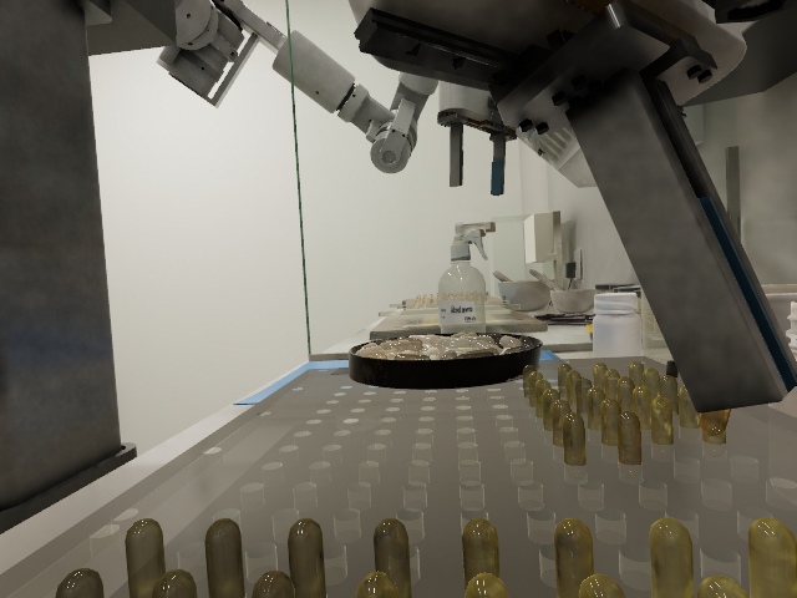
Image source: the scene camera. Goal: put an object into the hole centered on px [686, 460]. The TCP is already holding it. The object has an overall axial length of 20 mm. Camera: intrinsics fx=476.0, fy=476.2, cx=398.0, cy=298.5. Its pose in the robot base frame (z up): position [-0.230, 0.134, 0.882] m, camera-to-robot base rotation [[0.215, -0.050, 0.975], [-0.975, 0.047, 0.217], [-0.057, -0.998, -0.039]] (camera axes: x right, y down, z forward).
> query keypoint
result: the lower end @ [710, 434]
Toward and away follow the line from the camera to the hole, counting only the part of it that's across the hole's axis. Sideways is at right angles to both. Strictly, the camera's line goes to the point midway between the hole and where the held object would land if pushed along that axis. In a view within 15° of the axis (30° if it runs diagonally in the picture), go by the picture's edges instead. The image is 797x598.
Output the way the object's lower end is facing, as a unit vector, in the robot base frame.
[0.17, 0.17, -0.97]
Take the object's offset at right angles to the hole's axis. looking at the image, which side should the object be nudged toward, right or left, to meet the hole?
left
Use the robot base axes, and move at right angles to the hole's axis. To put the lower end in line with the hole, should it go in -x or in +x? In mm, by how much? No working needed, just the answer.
2.6 mm +x
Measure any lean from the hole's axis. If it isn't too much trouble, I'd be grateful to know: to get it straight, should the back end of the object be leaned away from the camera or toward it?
Away
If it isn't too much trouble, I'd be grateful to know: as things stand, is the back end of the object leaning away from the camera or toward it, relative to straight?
Toward
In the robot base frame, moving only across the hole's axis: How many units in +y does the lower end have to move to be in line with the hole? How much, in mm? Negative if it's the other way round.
+5.3
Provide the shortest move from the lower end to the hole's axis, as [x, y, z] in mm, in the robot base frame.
[2.6, 5.3, 0.0]
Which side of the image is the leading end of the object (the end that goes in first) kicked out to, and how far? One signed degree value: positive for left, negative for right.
12.8°
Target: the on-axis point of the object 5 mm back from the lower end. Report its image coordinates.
[714, 418]
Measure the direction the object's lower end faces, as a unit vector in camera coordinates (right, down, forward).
[-0.08, 0.97, 0.24]
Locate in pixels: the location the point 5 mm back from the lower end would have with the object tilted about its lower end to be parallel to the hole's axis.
[709, 416]
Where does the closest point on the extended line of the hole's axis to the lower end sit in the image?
[685, 431]
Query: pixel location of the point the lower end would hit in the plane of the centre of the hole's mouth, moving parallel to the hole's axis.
[711, 464]
